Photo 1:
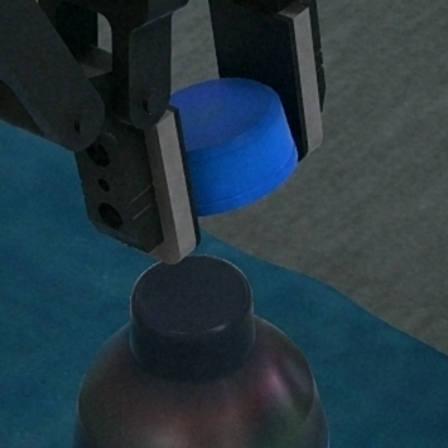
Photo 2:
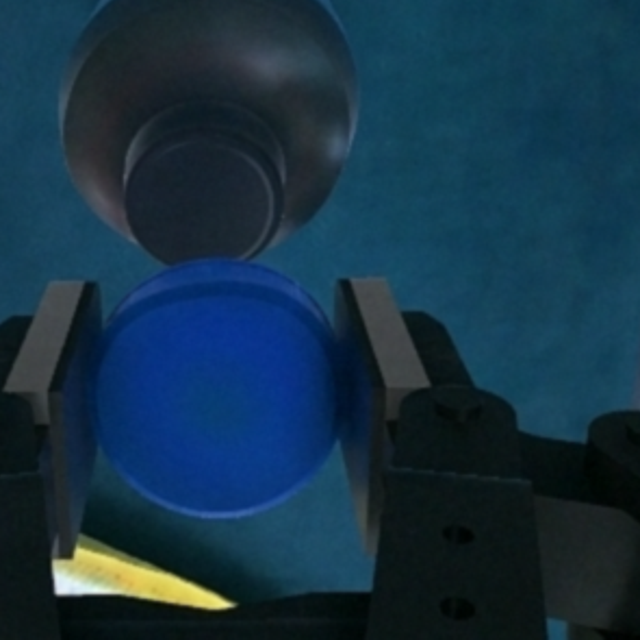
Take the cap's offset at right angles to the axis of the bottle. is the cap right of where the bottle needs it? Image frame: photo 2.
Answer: yes

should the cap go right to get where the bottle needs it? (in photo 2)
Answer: no

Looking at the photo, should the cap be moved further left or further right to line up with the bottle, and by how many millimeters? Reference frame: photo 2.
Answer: Further left, 2.1 mm

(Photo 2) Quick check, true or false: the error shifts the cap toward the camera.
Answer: False

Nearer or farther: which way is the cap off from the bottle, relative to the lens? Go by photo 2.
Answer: Farther

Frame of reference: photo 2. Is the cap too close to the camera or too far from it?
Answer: Too far

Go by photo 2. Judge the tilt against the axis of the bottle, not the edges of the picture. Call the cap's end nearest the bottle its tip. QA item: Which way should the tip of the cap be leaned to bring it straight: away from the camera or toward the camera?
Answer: The tip should be leaned 17° toward the camera.

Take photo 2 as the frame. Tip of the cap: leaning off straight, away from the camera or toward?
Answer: Away

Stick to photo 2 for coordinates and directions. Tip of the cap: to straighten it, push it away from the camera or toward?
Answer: Toward
